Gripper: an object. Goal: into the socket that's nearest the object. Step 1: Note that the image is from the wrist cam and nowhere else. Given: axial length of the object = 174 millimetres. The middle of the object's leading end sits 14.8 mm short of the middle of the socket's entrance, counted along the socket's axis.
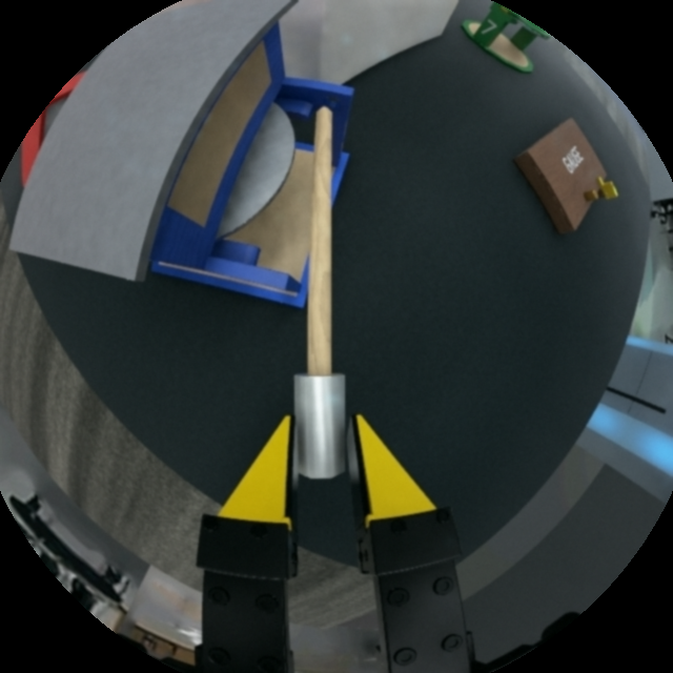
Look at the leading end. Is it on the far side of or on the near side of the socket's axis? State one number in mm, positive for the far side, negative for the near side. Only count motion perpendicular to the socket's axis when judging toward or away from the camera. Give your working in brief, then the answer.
Leading end at [324, 108], socket at [331, 103]
Gap along the axis ≈ 14.8 mm
Pushed straight in, it lands at [331, 93]
Its miss has a component of 9.8 px to the near side
Scale that way ≈ 1.02 px/mm
Offset = 9.8 / 1.02 = 9.6 mm
Answer: -9.6
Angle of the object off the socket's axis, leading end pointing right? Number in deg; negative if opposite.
-11
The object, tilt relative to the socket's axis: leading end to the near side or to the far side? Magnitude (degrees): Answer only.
far side, 17°
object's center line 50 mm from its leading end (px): [322, 167]
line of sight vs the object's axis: 34°
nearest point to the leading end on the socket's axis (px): [324, 119]
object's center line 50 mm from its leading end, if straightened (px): [295, 178]
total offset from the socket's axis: 9.9 mm
